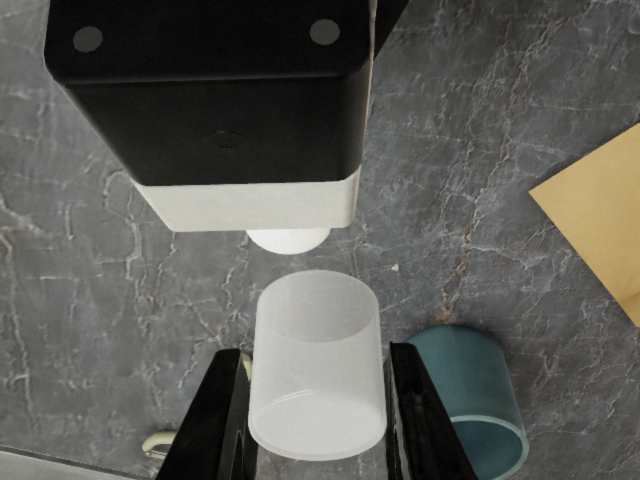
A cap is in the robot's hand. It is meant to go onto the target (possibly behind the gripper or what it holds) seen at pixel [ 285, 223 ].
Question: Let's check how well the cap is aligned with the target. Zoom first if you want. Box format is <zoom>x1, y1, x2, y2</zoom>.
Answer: <zoom>150, 150, 480, 480</zoom>
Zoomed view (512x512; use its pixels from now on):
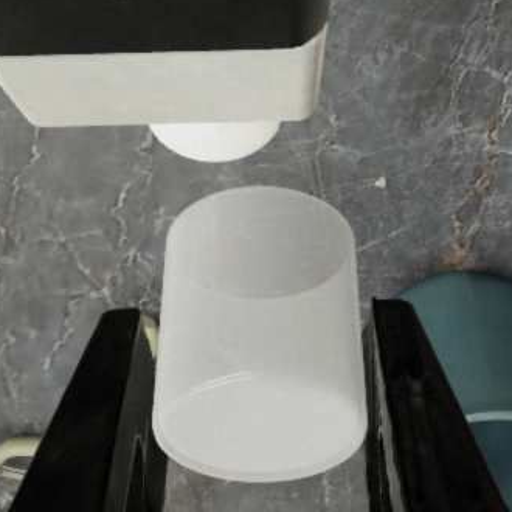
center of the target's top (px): (209, 114)
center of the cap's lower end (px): (260, 247)
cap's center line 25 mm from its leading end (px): (259, 415)
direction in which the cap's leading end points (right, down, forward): [0.00, -0.72, 0.69]
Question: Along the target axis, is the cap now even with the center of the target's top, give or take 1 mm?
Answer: no
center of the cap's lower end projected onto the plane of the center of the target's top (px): (261, 113)
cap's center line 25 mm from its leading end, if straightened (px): (259, 398)
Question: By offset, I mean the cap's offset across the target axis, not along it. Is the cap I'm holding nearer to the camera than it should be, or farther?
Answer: It's nearer than it should be.
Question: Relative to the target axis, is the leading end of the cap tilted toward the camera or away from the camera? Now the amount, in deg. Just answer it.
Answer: toward, 7.9°
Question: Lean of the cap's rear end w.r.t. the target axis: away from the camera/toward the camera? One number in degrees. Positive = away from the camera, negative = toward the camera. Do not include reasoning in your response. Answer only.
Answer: 7.9
